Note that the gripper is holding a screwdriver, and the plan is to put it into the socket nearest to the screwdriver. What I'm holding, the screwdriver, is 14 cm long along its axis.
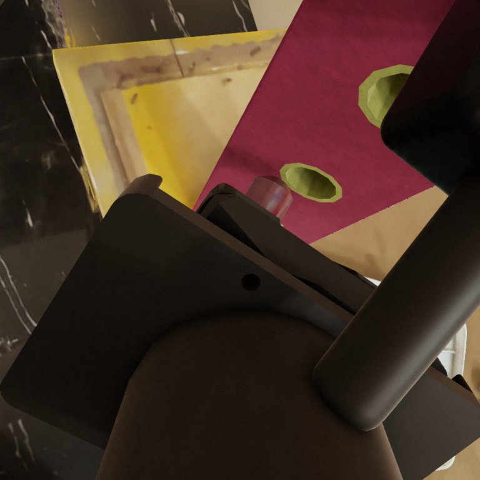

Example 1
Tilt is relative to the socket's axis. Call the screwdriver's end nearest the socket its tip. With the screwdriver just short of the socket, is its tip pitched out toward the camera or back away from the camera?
Out toward the camera
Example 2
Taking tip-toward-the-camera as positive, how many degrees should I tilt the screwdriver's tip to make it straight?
-8 degrees
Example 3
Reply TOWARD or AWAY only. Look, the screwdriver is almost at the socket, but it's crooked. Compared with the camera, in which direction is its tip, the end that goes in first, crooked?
TOWARD
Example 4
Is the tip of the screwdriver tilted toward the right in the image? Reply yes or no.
yes
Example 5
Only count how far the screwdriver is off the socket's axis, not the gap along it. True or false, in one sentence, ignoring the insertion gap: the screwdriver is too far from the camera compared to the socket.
False, it is not too far from the camera.
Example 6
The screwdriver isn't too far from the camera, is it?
No, it isn't.
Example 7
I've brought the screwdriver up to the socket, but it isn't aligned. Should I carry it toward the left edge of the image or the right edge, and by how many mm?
The right edge, 14.1 mm
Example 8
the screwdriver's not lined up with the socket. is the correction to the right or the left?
to the right
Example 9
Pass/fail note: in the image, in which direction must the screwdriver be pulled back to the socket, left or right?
Right
